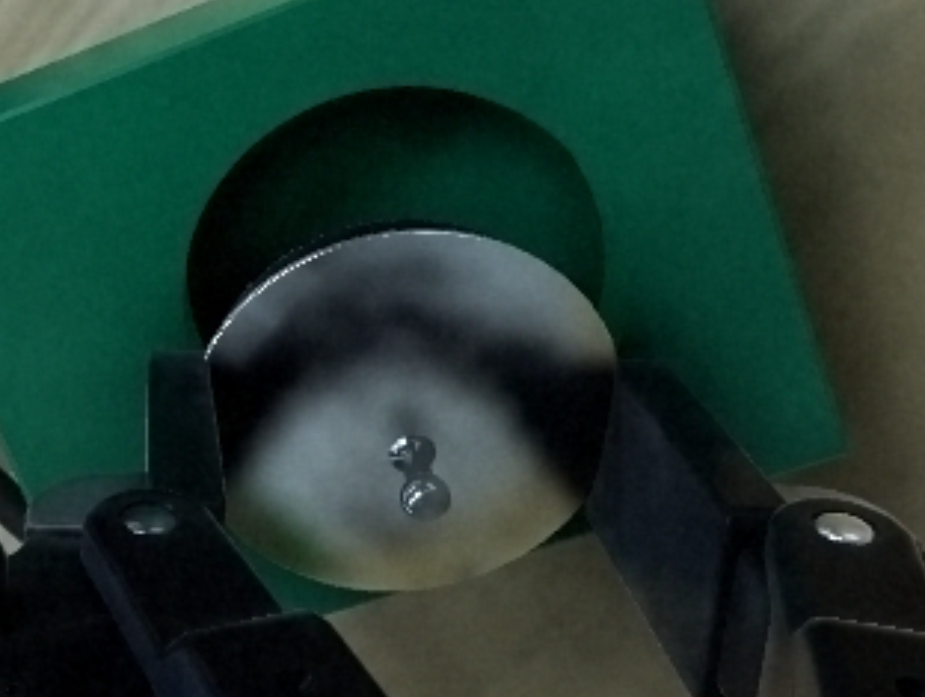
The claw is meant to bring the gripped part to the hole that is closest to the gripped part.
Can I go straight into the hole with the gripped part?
Not yet. Swing the gripped part's rear end 11 deg towards the camera, pivoting on its leading end. Move the gripped part 3.6 mm right and 8.5 mm towards the camera. Then slide it straight in.
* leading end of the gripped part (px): x=393, y=386
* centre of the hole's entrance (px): x=401, y=302
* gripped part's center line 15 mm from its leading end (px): x=414, y=459
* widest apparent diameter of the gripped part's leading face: 381 px
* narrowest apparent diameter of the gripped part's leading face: 314 px
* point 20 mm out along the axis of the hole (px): x=420, y=364
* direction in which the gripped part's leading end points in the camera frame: [0.01, -0.44, 0.90]
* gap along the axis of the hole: 4.8 mm
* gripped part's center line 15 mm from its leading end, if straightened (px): x=406, y=439
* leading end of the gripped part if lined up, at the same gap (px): x=405, y=315
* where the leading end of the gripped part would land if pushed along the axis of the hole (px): x=389, y=370
